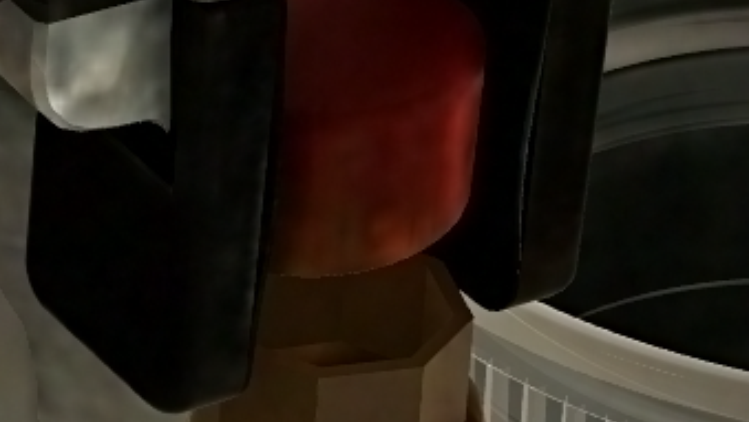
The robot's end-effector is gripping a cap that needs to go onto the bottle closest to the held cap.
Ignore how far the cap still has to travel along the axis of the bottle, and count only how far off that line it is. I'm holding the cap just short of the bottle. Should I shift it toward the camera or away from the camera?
I should shift it toward the camera.

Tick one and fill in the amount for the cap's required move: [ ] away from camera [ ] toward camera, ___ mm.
Toward camera, 1 mm

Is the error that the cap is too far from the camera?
Yes

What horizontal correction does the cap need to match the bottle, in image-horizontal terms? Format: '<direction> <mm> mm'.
right 2 mm
